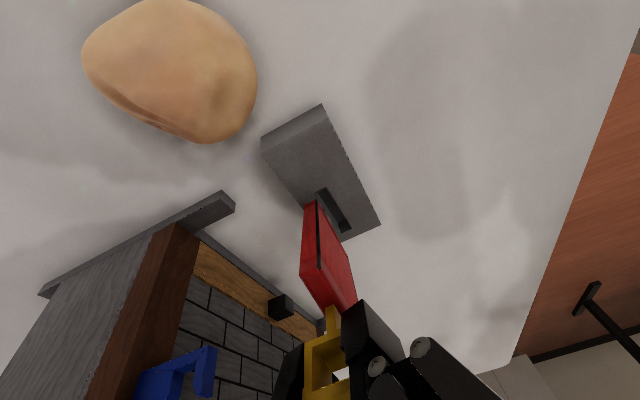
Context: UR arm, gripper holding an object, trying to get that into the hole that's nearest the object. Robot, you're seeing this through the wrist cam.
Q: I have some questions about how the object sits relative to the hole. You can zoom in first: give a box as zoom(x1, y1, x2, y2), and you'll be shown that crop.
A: zoom(130, 20, 510, 400)
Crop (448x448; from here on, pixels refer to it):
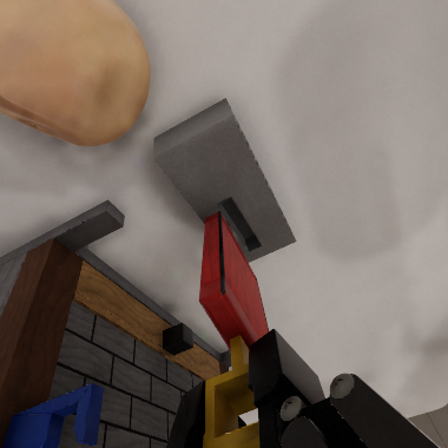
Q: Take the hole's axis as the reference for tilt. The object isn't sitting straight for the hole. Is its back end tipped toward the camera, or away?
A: Toward
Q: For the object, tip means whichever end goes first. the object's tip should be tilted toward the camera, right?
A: yes
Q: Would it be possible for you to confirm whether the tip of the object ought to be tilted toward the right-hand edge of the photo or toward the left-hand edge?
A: It ought to be tilted toward the left-hand edge.
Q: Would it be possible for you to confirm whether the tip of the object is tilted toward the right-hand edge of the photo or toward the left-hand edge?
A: It is tilted toward the right-hand edge.
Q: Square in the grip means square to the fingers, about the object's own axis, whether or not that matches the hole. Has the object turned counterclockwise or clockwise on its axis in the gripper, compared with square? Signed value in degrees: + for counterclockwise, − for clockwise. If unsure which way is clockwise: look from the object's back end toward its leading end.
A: -15
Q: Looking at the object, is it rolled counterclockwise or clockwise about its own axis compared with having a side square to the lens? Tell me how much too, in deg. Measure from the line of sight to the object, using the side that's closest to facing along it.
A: Counterclockwise, 20 deg
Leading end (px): (232, 248)
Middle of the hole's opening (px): (240, 226)
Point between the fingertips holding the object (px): (247, 385)
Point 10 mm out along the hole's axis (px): (244, 239)
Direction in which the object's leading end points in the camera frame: [-0.03, -0.34, 0.94]
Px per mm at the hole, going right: 1.9
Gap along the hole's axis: 15 mm
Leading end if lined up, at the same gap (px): (246, 246)
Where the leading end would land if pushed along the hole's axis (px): (227, 228)
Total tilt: 22 deg
